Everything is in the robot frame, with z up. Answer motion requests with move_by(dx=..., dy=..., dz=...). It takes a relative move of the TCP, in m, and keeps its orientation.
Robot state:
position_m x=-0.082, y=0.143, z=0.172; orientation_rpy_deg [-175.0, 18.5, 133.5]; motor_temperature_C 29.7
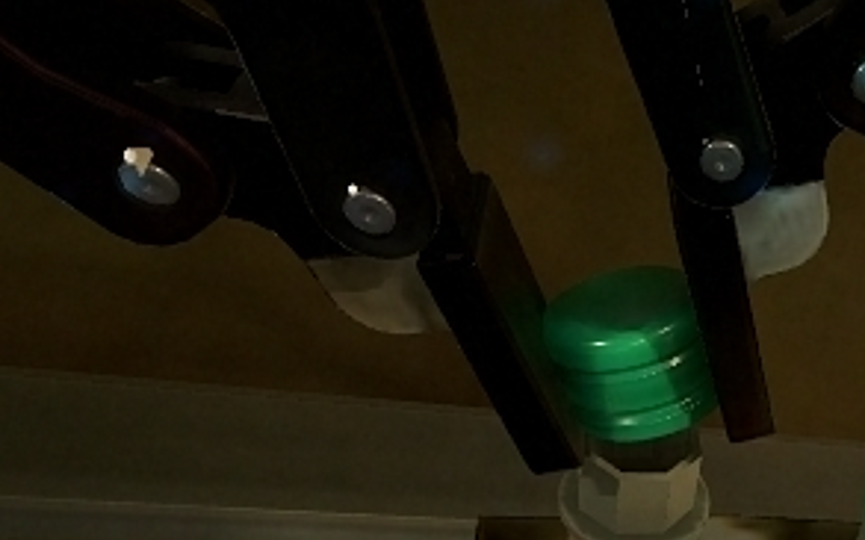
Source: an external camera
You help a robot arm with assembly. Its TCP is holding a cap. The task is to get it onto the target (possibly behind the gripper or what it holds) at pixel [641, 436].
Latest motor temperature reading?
29.7 C

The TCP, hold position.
move_by(dx=0.000, dy=0.000, dz=0.000)
